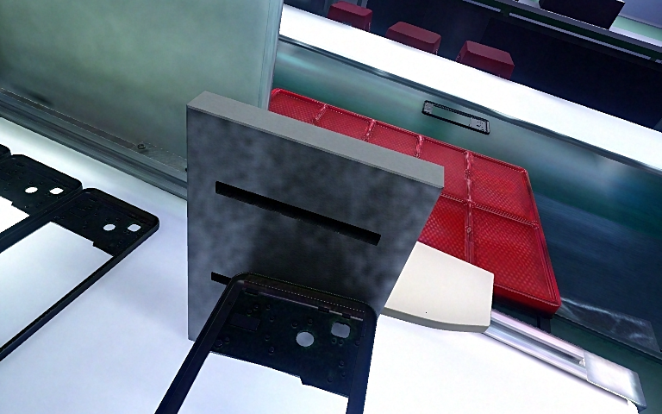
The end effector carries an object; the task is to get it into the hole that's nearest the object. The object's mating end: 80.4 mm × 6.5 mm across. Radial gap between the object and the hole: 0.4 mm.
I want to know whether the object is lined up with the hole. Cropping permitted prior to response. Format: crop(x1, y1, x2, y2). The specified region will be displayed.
crop(130, 64, 480, 414)
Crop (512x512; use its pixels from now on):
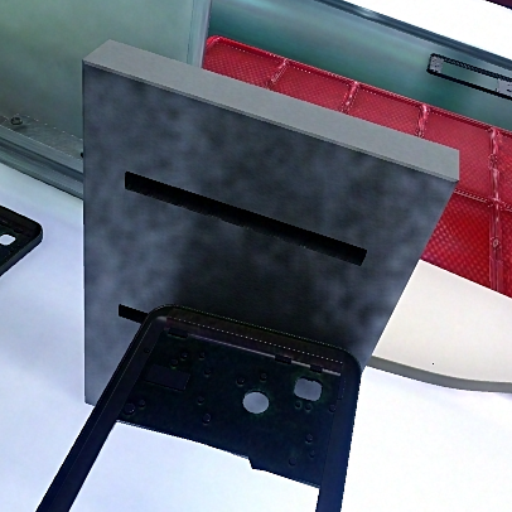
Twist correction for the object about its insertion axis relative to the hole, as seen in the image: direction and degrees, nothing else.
clockwise 5°
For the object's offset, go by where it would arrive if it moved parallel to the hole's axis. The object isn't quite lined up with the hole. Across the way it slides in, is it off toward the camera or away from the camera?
toward
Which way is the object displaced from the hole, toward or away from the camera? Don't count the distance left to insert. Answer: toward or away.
toward
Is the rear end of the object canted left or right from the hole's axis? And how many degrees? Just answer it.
Right, 1°
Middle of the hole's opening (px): x=216, y=342
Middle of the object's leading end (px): x=257, y=330
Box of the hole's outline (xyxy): [118, 303, 317, 381]
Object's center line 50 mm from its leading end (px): x=215, y=452
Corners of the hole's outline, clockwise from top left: x=118, y=303, x=317, y=370, x=312, y=381, x=118, y=315
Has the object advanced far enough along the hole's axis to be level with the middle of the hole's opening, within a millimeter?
Yes
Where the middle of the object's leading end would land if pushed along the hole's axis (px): x=258, y=329
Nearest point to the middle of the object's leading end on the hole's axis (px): x=215, y=343
